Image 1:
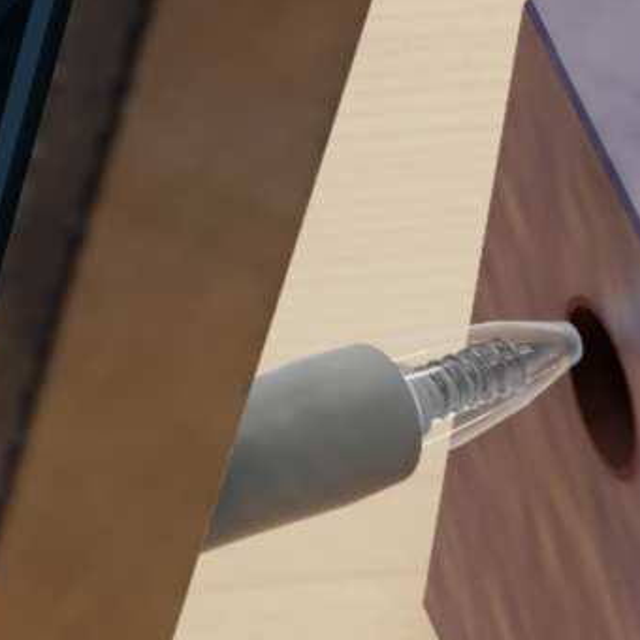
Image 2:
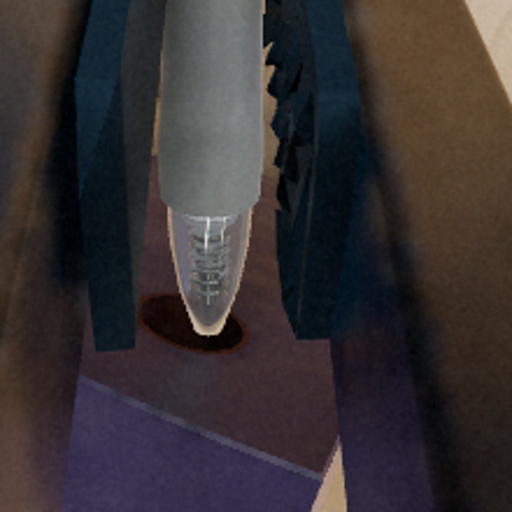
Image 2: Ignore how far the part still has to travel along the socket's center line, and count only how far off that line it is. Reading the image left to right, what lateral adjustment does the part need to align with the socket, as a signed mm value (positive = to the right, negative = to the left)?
-2.1 mm
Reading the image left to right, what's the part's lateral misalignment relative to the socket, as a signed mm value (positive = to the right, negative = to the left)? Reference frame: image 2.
+2.1 mm
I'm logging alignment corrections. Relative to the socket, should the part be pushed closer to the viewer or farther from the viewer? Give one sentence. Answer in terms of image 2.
It should be pushed farther from the viewer.
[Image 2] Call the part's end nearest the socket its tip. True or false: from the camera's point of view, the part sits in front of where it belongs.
True
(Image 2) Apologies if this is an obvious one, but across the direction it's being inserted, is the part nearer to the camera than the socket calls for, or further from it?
nearer
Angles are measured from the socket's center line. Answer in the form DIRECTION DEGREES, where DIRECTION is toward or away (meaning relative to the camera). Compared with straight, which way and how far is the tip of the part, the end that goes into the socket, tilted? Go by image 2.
away 8
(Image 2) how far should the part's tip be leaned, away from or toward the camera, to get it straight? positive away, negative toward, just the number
-8°
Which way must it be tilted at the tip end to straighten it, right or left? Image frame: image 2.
left
